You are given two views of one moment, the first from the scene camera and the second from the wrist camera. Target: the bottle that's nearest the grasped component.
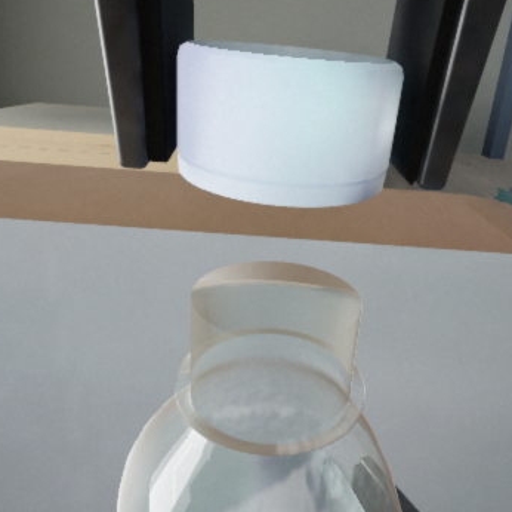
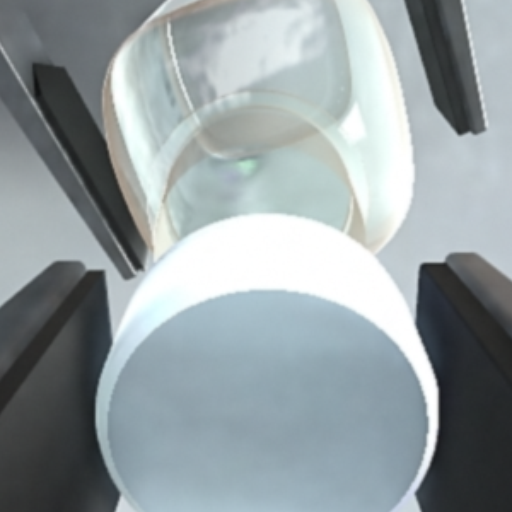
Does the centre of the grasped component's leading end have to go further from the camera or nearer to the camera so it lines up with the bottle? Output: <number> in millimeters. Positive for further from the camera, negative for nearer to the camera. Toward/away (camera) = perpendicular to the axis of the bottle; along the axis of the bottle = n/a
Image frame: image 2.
-4.7
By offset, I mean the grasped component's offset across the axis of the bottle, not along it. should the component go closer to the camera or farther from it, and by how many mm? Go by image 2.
closer to the camera, 4.7 mm
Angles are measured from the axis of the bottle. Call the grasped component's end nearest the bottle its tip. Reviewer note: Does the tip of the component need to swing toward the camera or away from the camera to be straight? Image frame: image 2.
The tip needs to swing 3.9° toward the camera.
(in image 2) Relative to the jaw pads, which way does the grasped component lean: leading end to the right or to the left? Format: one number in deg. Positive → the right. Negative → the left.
0.2
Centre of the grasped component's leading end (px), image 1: [281, 170]
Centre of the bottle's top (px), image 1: [277, 294]
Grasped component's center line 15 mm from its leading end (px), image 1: [289, 85]
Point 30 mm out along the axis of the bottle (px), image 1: [288, 137]
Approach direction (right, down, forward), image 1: [-0.07, 0.93, 0.37]
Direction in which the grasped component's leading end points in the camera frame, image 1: [-0.09, 0.90, 0.43]
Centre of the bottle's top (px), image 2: [260, 251]
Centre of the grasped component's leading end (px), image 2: [267, 353]
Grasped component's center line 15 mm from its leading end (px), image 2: [267, 412]
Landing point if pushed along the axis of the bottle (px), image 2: [264, 279]
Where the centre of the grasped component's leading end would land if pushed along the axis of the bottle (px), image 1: [273, 283]
